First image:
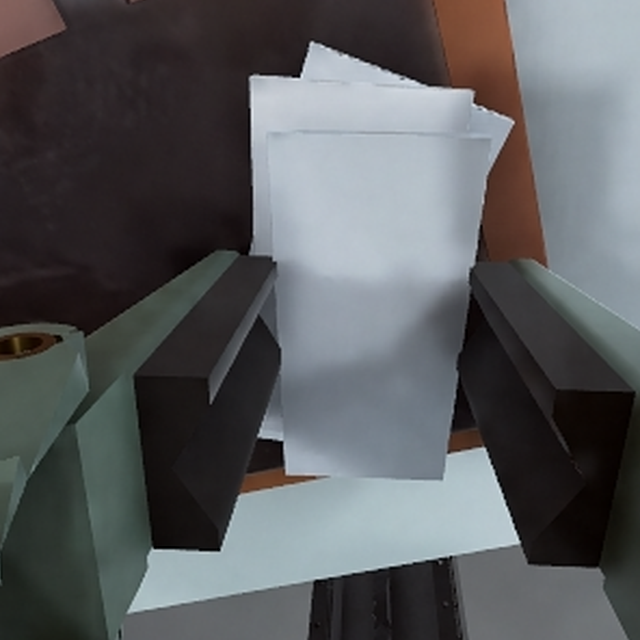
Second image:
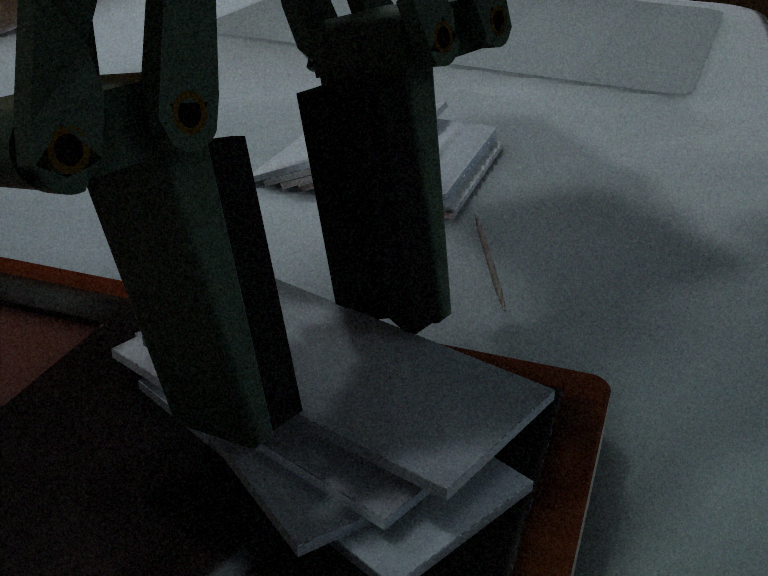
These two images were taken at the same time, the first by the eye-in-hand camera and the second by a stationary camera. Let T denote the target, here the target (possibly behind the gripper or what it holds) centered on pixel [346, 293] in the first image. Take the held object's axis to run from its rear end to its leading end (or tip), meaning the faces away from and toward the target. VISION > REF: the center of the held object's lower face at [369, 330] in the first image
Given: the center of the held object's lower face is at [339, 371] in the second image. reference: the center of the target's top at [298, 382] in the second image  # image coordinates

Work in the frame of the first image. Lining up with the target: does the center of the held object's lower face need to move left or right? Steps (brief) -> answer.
Leading end at [369, 330], target at [346, 293]
Gap along the axis ≈ 2.9 mm
Pushed straight on, it lands at [369, 322]
Its miss has a component of 24.2 px right
Scale that way ≈ 5.18 px/mm
Offset = 24.2 / 5.18 = 4.7 mm
Final answer: left
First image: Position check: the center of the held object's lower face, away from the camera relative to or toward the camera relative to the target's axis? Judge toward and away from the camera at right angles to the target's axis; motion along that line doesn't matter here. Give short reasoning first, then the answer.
The first image: leading end at [369, 330], target at [346, 293]
The second image: leading end at [339, 371], target at [298, 382]
Let g be the gap along the axis, d the offset away from the first image's camera, and s the offset to the right in the first image
s ≈ 4.7 mm
In the first image it looks 6.9 mm out along the axis: 0.5 g + 0.86 d - 0.04 s = 6.9
In the second image it looks 1.7 mm out along the axis: 0.82 g - 0.4 d + 0.41 s = 1.7
Solving: g = 2.9 mm, d = 6.5 mm
Final answer: away
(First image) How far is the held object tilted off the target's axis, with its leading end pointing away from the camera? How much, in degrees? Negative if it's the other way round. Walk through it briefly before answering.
If it were straight, the held object would be seen about 34° from end-on
It's seen about 33° from end-on
Its rear end leans 34 - 33 = 1° toward the camera, so its leading end points away from the camera
Final answer: +1
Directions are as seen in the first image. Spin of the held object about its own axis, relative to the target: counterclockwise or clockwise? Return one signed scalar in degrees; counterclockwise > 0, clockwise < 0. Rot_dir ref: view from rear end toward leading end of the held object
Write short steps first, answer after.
Across its leading end, its midline runs from [278, 328] to [461, 333]
Matched to the target, that would run from [278, 324] to [461, 337]
So it's rolled about 3° counterclockwise
Final answer: +3
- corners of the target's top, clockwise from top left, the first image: [246, 75], [477, 90], [415, 443], [257, 431]
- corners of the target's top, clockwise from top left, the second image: [108, 348], [239, 286], [510, 419], [385, 522]
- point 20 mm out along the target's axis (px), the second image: [295, 293]
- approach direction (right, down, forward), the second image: [-0.02, 0.87, 0.49]
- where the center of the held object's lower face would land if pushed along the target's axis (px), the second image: [339, 383]
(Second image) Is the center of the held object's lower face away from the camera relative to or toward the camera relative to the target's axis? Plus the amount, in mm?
1.0 mm toward
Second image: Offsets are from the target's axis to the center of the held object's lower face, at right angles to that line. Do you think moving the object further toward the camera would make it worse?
Yes
